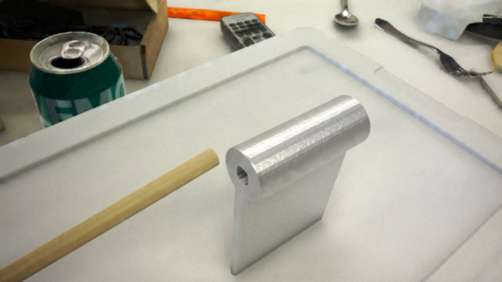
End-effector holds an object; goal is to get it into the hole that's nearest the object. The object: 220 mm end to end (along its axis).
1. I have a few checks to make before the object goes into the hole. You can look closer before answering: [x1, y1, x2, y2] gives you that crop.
[130, 90, 280, 240]
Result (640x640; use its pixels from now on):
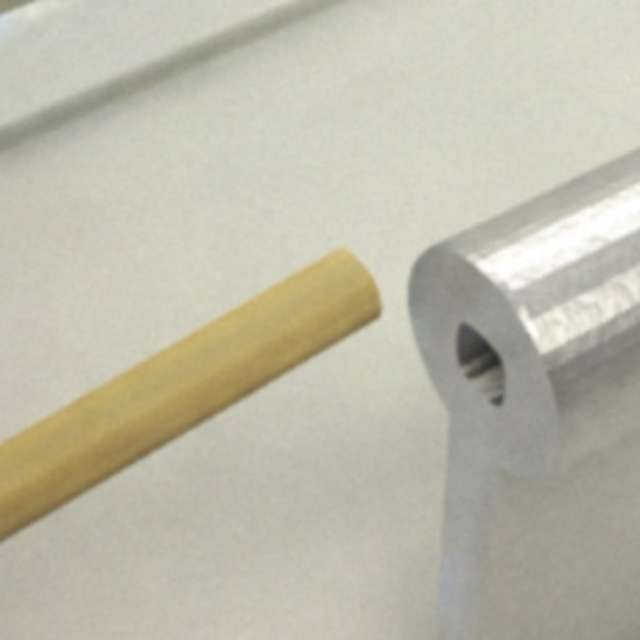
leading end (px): [363, 280]
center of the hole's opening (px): [480, 364]
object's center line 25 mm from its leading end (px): [55, 460]
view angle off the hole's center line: 64°
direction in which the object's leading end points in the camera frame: [0.81, -0.48, 0.35]
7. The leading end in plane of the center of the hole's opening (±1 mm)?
no
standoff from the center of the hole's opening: 6.1 mm
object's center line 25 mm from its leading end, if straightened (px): [50, 430]
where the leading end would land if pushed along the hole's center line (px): [431, 247]
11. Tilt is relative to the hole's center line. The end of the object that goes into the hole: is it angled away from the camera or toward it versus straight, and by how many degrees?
Toward the camera, 8°
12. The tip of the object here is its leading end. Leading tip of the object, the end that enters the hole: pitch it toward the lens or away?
Away
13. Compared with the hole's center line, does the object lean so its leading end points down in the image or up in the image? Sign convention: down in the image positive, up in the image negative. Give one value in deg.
-4
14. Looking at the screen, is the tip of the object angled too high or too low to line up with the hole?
Too high
